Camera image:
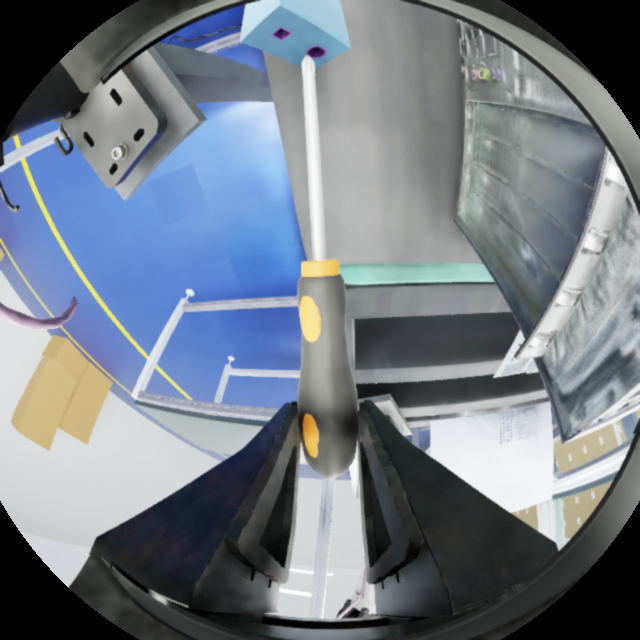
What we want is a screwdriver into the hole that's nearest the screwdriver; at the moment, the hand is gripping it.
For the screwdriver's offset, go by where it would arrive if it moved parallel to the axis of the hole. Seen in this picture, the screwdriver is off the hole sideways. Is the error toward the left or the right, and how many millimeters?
Toward the left, 3.3 mm
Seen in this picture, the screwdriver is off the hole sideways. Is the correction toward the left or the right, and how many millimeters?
Toward the right, 3.3 mm
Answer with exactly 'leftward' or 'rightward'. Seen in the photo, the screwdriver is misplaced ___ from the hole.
leftward
